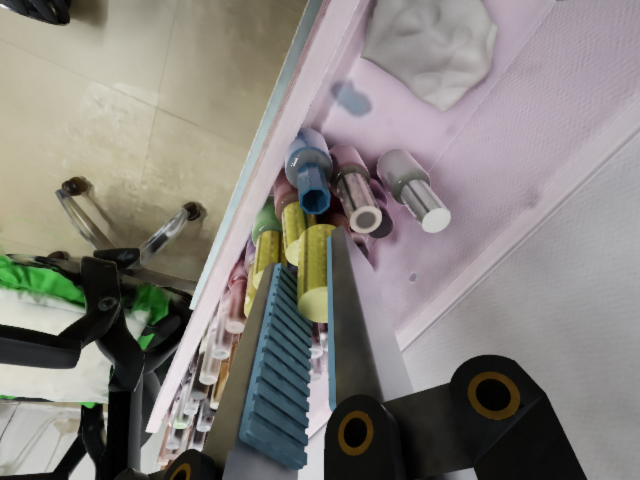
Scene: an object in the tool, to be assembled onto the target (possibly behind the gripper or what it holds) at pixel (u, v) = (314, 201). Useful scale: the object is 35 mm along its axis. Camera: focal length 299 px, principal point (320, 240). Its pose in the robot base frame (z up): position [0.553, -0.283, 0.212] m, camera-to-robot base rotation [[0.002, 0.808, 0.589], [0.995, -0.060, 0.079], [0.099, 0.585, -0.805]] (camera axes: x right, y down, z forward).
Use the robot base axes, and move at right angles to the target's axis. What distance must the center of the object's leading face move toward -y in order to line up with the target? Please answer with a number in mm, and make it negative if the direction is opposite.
1.1
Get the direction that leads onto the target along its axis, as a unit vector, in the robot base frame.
[0.00, 0.00, -1.00]
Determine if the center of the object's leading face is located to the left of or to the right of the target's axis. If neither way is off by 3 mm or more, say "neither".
neither
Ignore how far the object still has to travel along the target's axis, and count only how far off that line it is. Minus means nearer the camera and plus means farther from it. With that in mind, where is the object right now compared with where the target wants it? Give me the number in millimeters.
+6.8 mm
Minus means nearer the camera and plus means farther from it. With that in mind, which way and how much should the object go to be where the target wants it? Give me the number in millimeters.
-6.8 mm
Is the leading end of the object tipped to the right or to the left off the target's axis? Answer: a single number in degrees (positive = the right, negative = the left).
4.3
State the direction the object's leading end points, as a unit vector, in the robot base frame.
[-0.06, 0.07, -1.00]
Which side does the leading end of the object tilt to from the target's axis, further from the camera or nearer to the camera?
Nearer
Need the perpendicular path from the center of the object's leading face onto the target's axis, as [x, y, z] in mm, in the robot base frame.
[-6.7, -1.1, 0.0]
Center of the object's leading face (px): (322, 242)
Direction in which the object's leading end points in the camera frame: [-0.03, -0.63, 0.77]
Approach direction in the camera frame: [-0.10, -0.59, 0.80]
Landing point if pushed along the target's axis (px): (317, 212)
